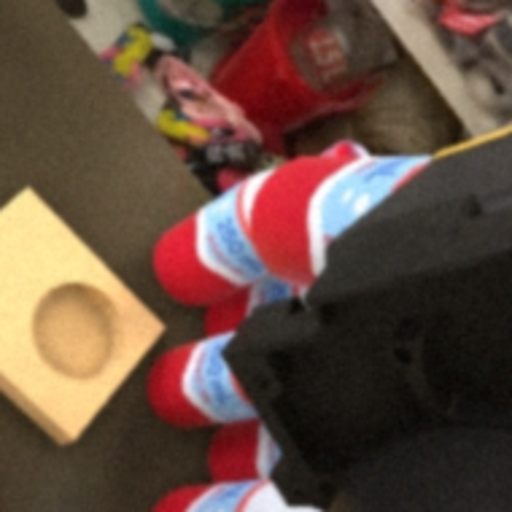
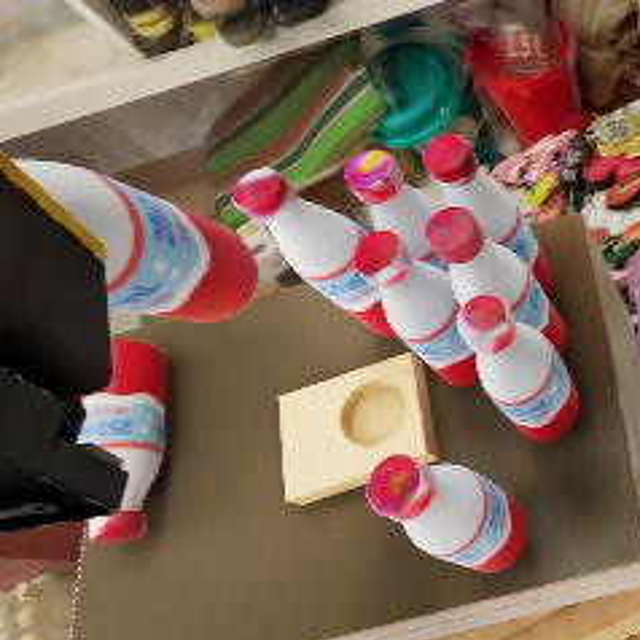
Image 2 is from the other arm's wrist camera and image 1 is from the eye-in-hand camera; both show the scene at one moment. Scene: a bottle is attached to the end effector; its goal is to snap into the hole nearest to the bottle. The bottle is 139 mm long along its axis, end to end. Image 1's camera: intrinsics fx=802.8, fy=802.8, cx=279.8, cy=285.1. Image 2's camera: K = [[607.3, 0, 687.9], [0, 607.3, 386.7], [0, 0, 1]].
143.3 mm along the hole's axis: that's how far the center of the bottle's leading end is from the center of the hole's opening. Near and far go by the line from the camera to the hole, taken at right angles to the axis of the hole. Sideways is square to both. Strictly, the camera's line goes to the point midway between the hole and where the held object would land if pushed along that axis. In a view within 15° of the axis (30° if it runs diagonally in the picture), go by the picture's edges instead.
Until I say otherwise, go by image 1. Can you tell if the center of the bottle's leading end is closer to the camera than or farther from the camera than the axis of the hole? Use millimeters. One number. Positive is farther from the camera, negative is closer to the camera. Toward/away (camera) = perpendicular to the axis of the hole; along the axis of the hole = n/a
+22.8
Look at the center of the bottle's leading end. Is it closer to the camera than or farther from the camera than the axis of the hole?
Farther
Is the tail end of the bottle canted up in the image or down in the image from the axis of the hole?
Down
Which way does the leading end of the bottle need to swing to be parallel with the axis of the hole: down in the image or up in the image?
Down
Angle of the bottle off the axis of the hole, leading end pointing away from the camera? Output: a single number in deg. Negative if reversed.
+22
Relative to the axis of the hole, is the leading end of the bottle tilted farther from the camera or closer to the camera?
Farther
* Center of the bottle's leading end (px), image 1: (303, 220)
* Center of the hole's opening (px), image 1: (79, 330)
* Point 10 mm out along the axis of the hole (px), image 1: (88, 325)
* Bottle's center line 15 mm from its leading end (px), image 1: (323, 223)
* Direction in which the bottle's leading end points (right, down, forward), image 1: [-0.45, -0.14, 0.88]
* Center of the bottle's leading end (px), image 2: (208, 273)
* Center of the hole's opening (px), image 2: (372, 412)
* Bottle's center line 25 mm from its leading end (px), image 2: (173, 263)
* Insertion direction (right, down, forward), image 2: [0.11, 0.34, 0.93]
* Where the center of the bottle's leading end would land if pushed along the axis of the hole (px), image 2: (385, 380)
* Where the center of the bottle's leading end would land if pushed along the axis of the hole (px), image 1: (121, 319)
